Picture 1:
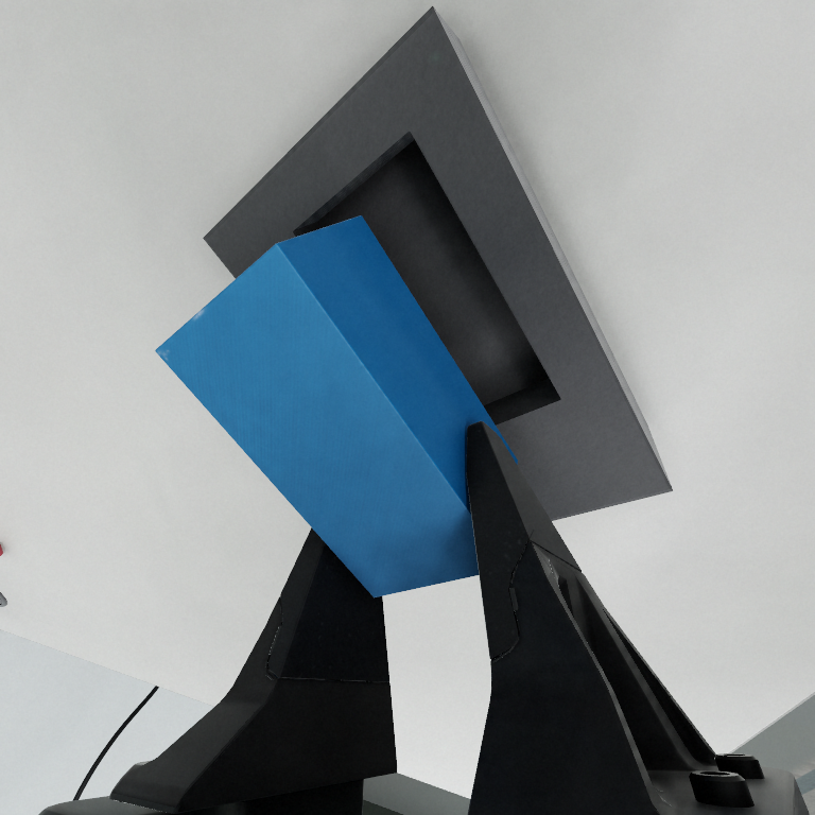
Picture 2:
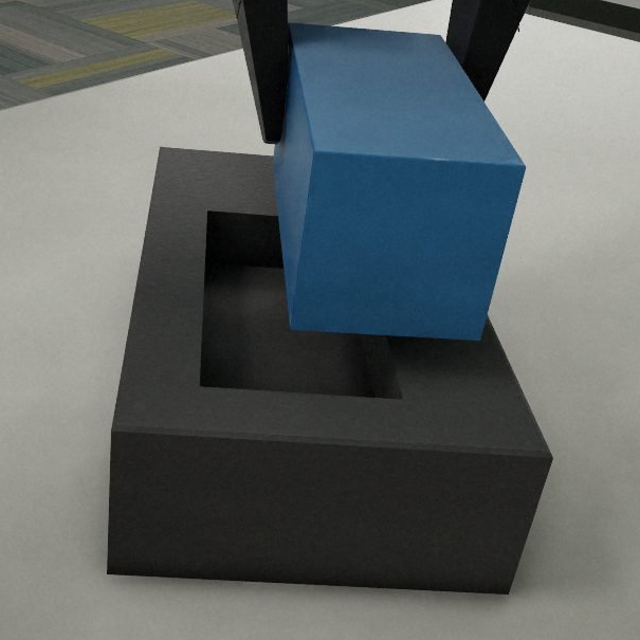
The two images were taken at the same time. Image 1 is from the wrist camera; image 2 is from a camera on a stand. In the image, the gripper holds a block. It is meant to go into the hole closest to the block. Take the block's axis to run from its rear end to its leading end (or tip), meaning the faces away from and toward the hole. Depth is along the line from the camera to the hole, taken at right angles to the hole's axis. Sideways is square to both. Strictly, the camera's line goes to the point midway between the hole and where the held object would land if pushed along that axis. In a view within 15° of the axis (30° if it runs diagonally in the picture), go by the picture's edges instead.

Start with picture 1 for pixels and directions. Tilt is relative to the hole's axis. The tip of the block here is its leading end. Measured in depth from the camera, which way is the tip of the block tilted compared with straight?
Away from the camera
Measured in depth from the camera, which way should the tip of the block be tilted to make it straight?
Toward the camera
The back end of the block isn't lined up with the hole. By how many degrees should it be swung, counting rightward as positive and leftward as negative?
+2°
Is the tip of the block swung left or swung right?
It's swung right.
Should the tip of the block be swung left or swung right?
It should be swung left.
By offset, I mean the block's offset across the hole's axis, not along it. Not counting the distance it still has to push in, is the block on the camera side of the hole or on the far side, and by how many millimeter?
On the far side, 18.3 mm.
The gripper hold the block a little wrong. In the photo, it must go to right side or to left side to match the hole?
Right side
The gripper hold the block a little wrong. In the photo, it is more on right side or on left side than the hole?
Left side
